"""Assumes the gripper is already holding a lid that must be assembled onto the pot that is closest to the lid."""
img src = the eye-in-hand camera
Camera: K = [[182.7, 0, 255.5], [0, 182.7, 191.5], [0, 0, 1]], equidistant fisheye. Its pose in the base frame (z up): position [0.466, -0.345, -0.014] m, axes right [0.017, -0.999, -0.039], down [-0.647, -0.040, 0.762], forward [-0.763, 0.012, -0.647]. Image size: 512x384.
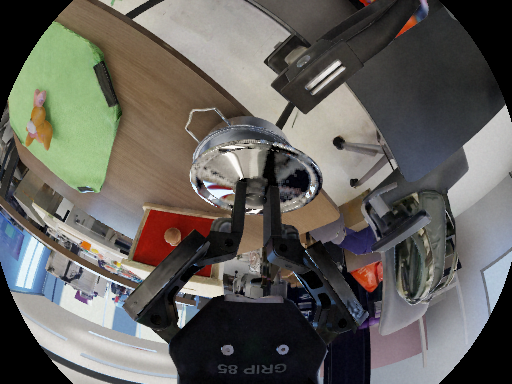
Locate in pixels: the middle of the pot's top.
(245, 173)

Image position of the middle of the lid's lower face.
(255, 185)

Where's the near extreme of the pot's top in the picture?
(248, 125)

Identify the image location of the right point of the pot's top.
(298, 178)

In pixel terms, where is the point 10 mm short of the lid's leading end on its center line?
(255, 197)

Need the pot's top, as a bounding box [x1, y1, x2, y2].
[192, 125, 300, 205]

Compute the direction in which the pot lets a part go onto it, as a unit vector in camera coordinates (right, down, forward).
[0.04, -0.76, 0.65]

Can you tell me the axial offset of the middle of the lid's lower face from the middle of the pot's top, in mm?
26.8 mm

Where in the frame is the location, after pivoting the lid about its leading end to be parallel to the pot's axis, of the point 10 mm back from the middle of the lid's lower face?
(255, 195)

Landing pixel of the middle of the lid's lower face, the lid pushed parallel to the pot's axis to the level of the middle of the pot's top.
(256, 162)

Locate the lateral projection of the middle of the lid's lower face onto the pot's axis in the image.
(242, 196)

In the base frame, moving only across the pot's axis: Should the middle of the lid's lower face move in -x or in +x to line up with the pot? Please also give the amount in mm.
-x, 13.8 mm

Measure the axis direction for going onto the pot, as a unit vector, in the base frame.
[0.00, 0.00, -1.00]

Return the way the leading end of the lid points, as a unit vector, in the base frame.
[0.18, -0.01, -0.98]

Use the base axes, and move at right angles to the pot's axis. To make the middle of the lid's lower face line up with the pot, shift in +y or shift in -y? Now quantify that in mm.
+y, 10.4 mm

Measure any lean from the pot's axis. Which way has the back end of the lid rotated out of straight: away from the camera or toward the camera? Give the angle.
Away from the camera, 10.4°

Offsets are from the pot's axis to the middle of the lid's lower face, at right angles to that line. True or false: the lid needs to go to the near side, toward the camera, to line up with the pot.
False

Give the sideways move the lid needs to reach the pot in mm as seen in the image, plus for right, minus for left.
-9.5 mm

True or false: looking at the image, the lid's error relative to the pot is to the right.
True
